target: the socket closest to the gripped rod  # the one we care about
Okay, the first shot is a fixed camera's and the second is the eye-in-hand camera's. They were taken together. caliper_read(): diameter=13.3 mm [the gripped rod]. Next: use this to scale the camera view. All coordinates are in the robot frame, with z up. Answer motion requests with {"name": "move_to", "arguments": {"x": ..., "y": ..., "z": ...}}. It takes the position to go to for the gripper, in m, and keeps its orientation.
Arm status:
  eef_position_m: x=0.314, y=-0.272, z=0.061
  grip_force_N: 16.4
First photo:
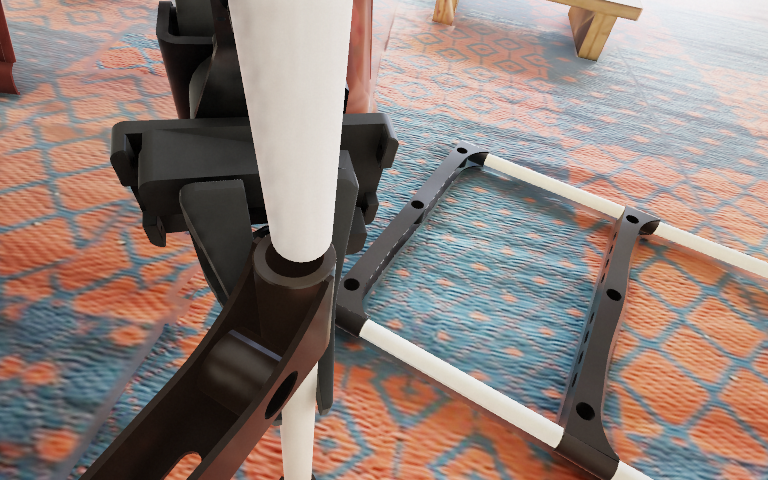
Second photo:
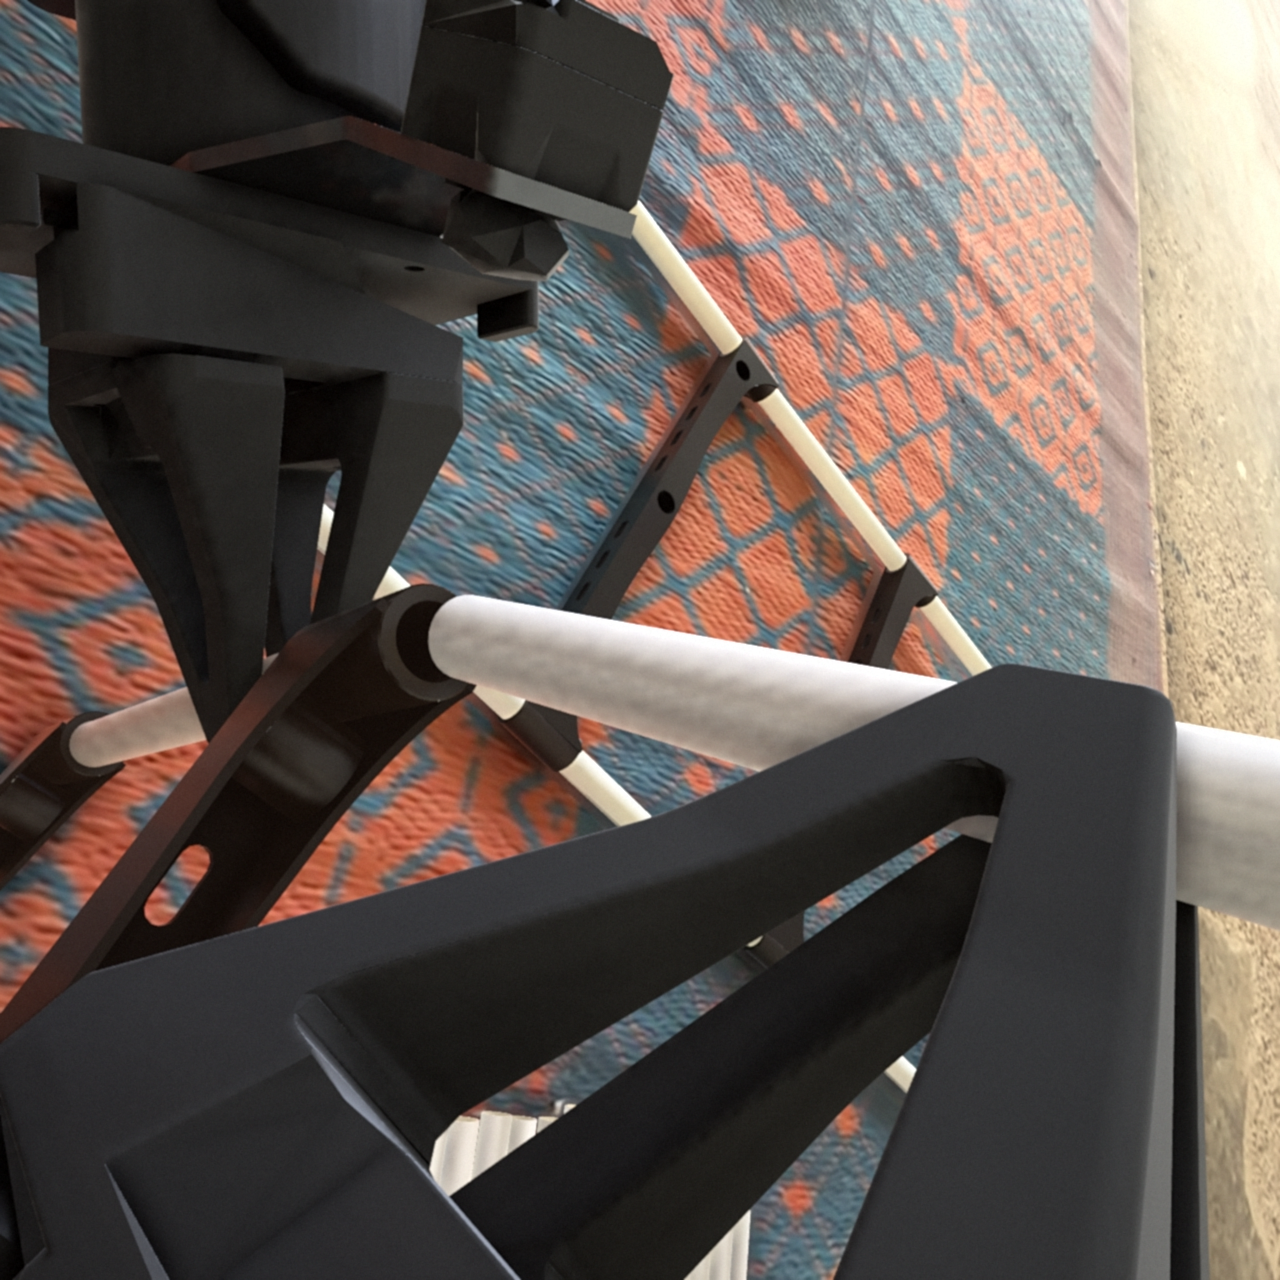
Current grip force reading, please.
16.4 N
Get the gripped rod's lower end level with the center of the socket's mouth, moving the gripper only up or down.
{"name": "move_to", "arguments": {"x": 0.314, "y": -0.272, "z": 0.054}}
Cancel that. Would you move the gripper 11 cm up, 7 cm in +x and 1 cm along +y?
{"name": "move_to", "arguments": {"x": 0.384, "y": -0.262, "z": 0.171}}
